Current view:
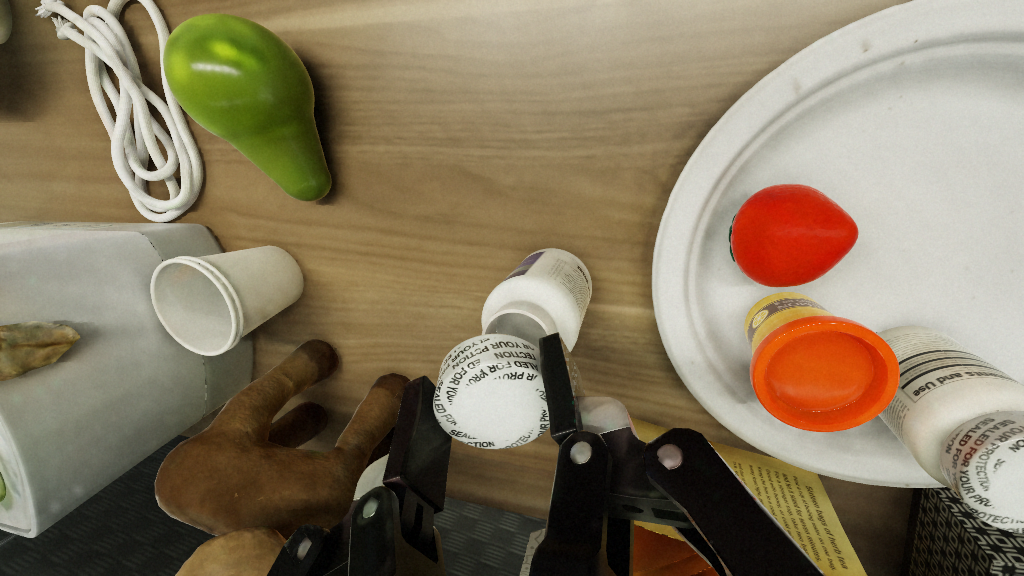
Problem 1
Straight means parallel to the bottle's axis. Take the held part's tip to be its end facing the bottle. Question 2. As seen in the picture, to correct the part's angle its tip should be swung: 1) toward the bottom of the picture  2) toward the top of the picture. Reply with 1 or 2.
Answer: 1
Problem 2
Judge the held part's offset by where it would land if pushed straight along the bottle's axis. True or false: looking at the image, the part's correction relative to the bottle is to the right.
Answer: False
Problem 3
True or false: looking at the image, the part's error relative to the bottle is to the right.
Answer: True
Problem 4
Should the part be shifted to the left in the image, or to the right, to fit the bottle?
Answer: It should be shifted to the left.
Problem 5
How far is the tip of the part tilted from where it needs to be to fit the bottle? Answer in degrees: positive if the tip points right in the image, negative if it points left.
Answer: -17°
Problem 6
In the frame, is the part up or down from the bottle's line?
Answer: It's up from the line in the frame.
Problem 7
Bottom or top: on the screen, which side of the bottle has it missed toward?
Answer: top
